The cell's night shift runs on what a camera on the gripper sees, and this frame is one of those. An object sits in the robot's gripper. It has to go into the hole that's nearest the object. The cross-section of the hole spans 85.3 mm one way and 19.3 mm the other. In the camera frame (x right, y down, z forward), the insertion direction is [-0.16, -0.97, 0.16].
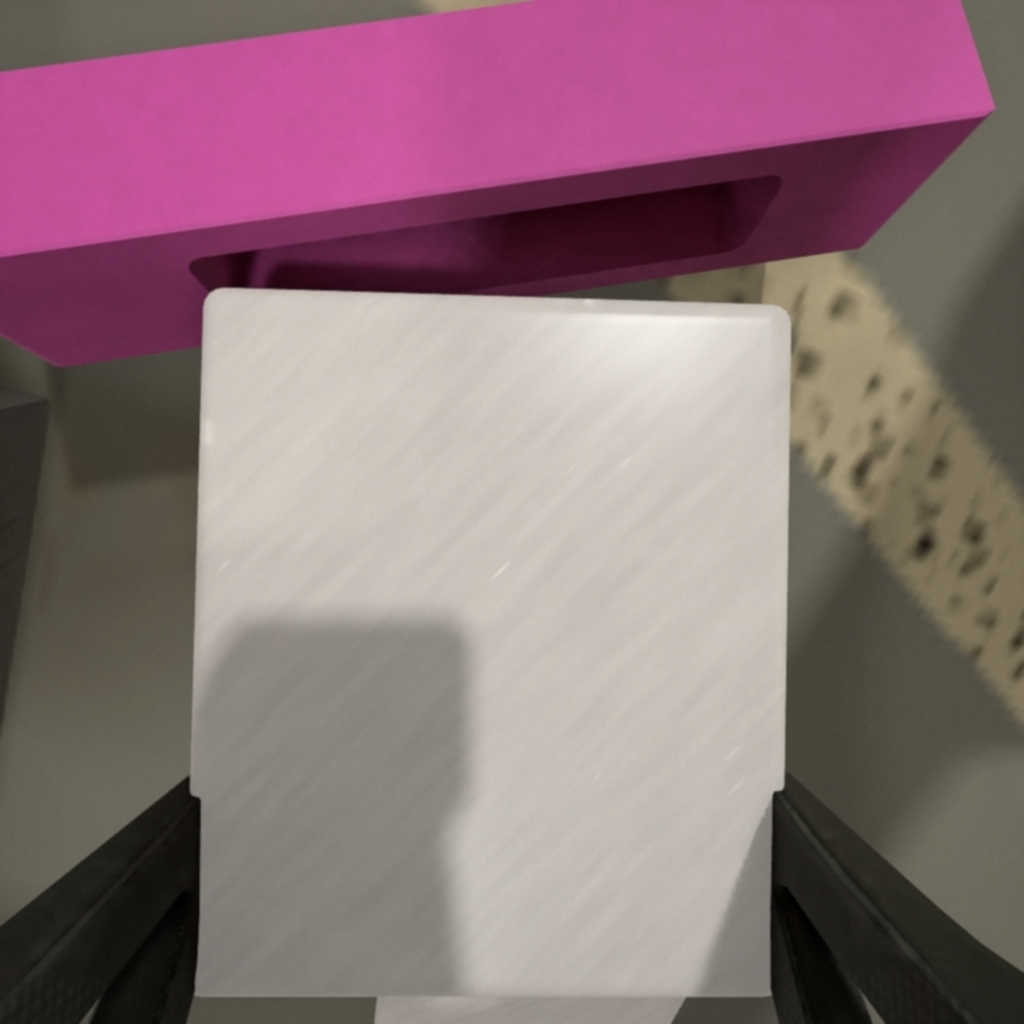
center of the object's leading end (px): (500, 311)
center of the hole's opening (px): (491, 255)
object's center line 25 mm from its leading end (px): (497, 474)
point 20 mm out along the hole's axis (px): (512, 378)
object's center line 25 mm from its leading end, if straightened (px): (527, 468)
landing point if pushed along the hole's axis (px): (492, 261)
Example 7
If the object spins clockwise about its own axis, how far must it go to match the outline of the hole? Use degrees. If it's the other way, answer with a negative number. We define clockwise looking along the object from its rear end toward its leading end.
-1
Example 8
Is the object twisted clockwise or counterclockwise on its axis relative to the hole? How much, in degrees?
clockwise, 1°
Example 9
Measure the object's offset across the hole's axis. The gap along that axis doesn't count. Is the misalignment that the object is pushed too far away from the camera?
Yes
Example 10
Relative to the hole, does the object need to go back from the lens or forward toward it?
Forward toward the lens, 1.7 mm.
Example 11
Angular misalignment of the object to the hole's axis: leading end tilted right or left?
right
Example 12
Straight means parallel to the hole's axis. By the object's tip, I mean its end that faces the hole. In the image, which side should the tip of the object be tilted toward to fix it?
Left
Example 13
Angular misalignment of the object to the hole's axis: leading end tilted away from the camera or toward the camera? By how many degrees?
toward, 8°
